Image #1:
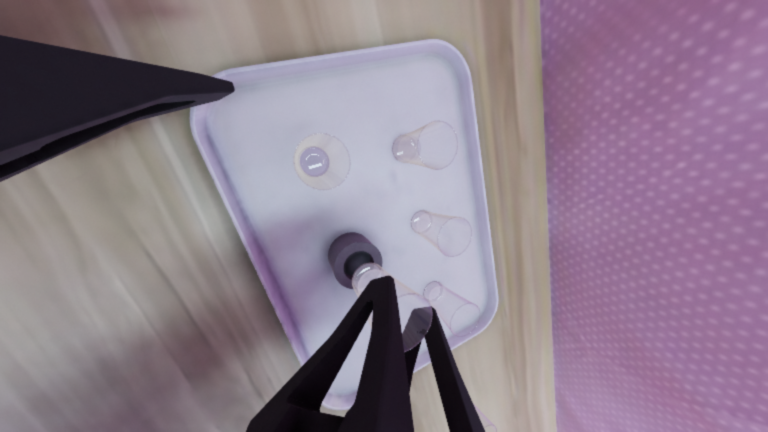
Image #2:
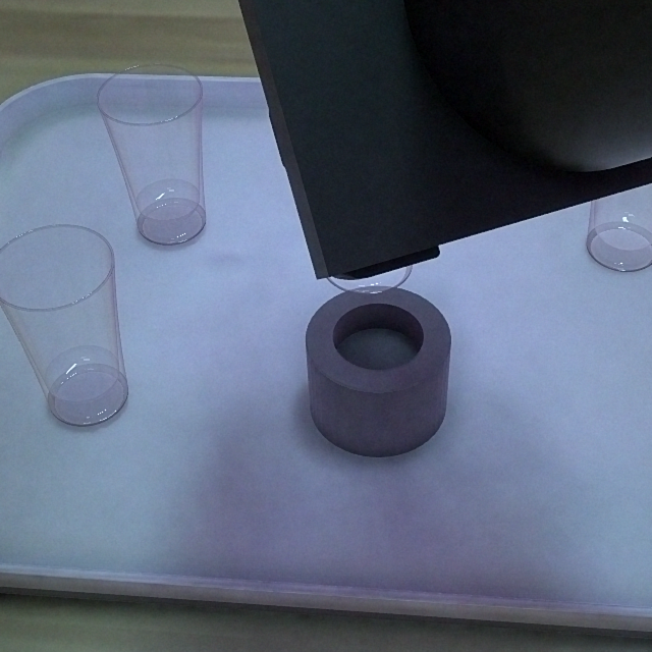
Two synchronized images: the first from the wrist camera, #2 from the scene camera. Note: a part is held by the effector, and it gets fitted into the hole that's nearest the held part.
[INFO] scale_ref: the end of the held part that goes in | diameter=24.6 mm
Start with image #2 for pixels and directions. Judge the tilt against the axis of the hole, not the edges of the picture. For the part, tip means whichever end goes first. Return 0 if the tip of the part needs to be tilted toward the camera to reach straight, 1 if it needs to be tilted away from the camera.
1
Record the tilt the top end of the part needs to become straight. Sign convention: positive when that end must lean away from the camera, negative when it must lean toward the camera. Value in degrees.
-2°
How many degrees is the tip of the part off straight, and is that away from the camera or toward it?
2°, toward the camera
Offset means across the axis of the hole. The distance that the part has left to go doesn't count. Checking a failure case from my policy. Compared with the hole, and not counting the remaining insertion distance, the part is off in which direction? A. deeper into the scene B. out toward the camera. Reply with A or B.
B
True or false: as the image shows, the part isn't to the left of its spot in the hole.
False
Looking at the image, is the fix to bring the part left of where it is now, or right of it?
The fix is to bring it right.
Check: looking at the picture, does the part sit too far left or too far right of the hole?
Too far left
